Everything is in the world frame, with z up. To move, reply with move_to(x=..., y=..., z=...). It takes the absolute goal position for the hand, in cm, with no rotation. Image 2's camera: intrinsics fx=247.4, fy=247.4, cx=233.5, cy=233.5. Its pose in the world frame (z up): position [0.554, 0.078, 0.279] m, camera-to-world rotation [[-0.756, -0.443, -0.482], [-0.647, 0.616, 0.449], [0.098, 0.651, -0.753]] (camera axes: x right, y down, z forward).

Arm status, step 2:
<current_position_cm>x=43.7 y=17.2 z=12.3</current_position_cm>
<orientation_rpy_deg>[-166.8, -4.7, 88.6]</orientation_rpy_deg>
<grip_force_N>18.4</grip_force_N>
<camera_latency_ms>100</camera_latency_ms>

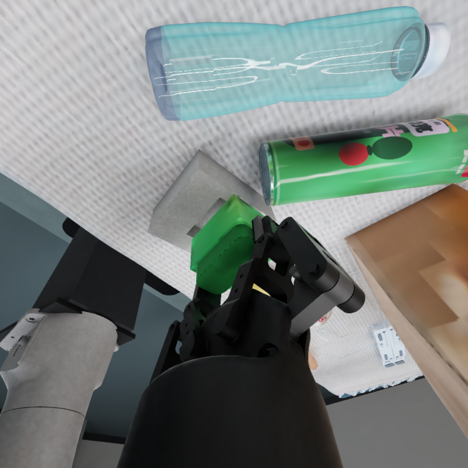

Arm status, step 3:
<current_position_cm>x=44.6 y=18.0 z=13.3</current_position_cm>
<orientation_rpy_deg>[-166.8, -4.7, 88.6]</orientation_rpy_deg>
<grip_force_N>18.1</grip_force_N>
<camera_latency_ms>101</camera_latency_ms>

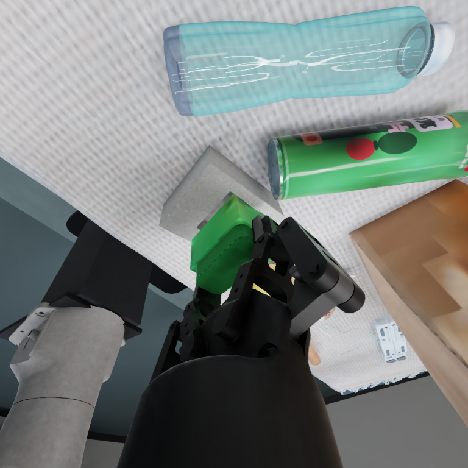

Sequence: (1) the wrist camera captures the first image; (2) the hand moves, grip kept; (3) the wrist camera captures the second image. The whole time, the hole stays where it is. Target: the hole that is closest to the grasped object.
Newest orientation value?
[-166.8, -4.7, 88.6]
